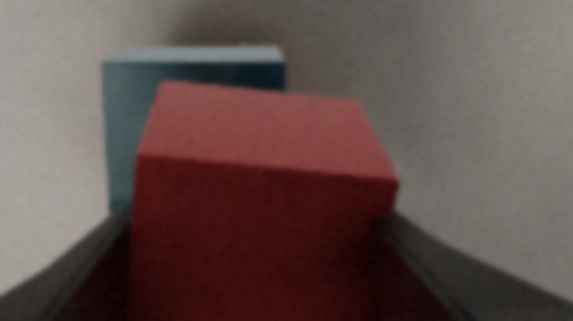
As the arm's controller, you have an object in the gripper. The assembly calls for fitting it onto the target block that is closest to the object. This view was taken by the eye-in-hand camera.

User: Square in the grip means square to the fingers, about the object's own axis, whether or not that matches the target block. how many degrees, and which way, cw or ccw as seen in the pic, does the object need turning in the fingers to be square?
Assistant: 10° ccw
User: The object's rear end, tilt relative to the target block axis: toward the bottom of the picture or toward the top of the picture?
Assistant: Down
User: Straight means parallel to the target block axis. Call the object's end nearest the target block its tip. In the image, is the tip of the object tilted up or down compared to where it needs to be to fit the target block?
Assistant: up
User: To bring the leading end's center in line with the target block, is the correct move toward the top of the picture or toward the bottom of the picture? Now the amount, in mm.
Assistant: Up, 3.9 mm
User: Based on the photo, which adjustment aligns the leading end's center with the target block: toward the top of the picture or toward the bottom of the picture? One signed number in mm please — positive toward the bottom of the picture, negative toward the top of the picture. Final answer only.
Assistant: -3.9
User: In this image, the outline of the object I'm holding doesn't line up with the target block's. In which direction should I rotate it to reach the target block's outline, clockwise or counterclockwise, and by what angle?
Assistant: Counterclockwise, 6°.
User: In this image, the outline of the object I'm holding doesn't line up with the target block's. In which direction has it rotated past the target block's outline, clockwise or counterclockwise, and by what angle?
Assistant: Clockwise, 6°.
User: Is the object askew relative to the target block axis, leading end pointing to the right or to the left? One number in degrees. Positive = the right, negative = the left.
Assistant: 0
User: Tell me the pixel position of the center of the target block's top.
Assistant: (195, 151)
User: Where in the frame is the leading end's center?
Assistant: (249, 179)
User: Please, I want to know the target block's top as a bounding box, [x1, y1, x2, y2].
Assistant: [99, 60, 286, 237]
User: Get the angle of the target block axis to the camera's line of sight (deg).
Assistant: 13°
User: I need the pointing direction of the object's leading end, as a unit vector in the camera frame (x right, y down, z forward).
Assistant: [0.00, -0.41, 0.91]
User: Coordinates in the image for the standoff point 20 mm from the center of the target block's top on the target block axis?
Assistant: (189, 175)
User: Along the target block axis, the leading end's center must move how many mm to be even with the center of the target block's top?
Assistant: Can't tell exactly from nearly end-on: roughly 0 to 15 mm. A side view would settle it.
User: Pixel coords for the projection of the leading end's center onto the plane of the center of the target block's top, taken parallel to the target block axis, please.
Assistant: (248, 169)
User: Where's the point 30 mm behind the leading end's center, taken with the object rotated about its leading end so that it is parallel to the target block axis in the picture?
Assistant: (251, 226)
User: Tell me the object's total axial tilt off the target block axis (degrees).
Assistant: 9°
